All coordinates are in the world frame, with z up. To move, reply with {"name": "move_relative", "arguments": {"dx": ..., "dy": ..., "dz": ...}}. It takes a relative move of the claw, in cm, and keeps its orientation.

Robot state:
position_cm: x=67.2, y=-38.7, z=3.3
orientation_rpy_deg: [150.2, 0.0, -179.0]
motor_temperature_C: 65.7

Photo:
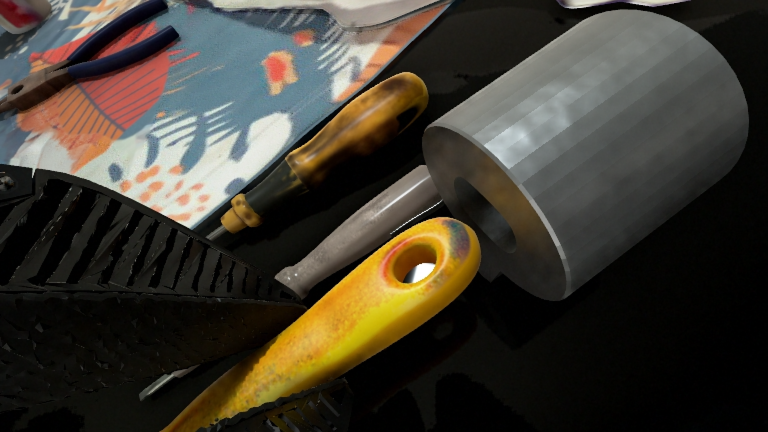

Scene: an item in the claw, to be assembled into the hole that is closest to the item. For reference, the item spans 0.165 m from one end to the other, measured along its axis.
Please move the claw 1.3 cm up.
{"name": "move_relative", "arguments": {"dx": 0.0, "dy": 0.0, "dz": 1.3}}
